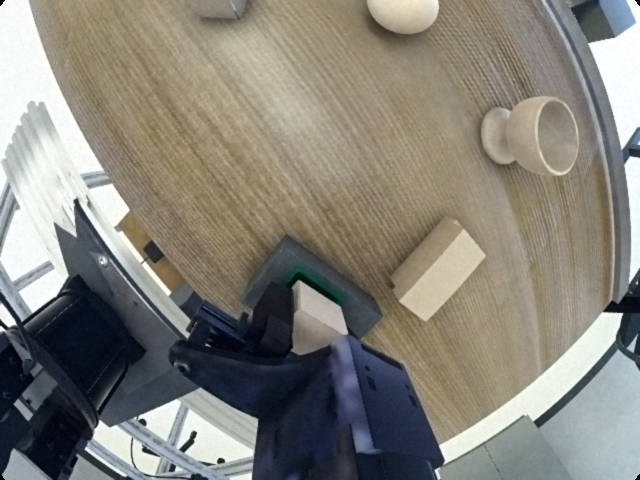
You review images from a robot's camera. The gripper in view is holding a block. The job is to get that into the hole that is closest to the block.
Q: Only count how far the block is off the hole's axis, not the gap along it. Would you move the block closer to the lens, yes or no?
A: No

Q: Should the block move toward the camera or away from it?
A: away

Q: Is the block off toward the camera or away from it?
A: toward
